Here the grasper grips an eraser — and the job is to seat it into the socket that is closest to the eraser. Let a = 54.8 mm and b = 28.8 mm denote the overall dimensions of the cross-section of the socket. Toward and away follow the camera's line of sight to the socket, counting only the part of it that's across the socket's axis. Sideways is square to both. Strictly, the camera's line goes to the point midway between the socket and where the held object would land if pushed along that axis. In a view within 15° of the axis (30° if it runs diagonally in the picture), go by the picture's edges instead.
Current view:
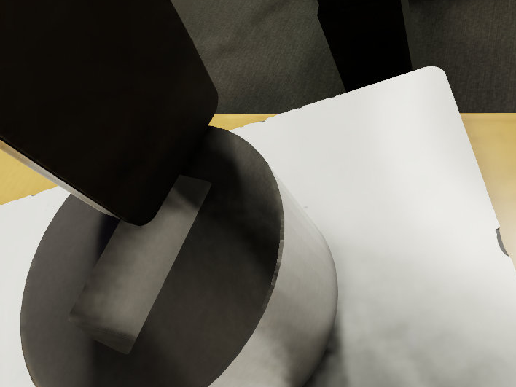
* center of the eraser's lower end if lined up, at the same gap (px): (132, 247)

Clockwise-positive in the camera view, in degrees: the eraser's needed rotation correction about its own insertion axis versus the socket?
-3°
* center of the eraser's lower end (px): (156, 152)
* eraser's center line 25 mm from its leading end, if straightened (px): (102, 105)

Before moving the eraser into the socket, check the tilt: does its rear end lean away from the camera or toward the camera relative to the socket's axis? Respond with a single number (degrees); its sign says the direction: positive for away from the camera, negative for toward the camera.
-11

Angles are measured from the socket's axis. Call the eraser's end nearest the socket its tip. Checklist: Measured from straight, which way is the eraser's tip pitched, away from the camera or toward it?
The tip is pitched 11° away from the camera.
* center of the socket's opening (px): (139, 251)
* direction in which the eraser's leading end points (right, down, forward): [0.21, 0.40, 0.89]

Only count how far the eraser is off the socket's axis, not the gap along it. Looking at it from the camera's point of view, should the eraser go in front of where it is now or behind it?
front

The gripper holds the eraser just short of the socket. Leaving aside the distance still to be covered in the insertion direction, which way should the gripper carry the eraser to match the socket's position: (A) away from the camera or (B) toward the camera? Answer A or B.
B

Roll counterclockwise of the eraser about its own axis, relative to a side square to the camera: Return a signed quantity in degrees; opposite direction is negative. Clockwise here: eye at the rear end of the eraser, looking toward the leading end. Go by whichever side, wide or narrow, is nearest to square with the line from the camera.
22
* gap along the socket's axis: 3.3 mm
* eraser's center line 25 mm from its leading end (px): (114, 107)
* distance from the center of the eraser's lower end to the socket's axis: 34.0 mm
